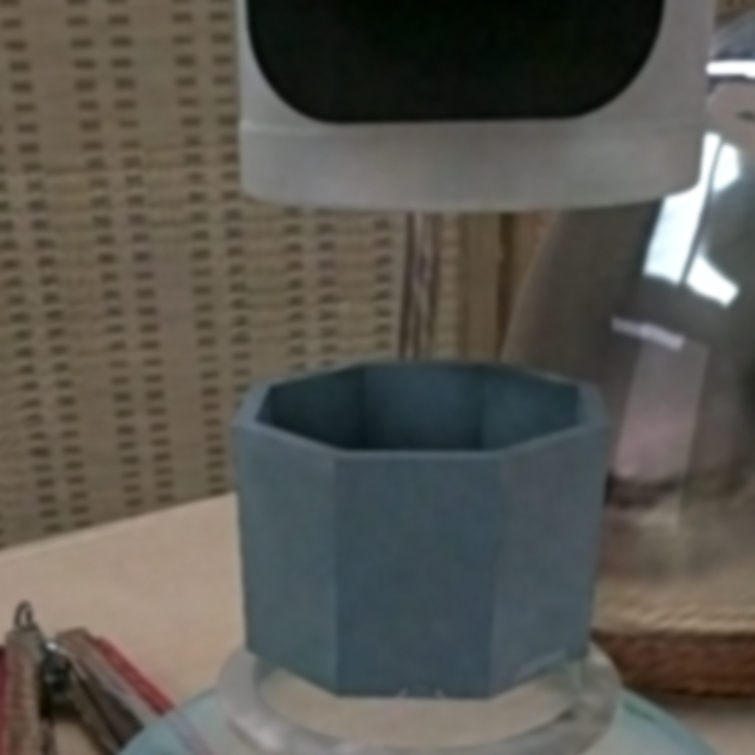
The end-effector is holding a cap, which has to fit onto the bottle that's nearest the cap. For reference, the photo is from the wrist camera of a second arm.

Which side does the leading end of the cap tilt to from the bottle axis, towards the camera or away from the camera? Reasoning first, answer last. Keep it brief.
If it were straight, the cap would be seen about 83° from end-on
It's seen about 85° from end-on
Its top leans 85 - 83 = 2° away from the camera, so its leading end points towards the camera
Answer: towards

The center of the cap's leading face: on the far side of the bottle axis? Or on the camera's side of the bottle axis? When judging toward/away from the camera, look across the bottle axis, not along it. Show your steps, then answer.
Leading end at (468, 185), bottle at (422, 403)
Gap along the axis ≈ 12.6 mm
Pushed straight on, it lands at (462, 371)
Its miss has a component of 31.2 px away from the camera
Scale that way ≈ 3.56 px/mm
Offset = 31.2 / 3.56 = 8.8 mm
Answer: far side

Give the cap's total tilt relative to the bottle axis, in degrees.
2 deg
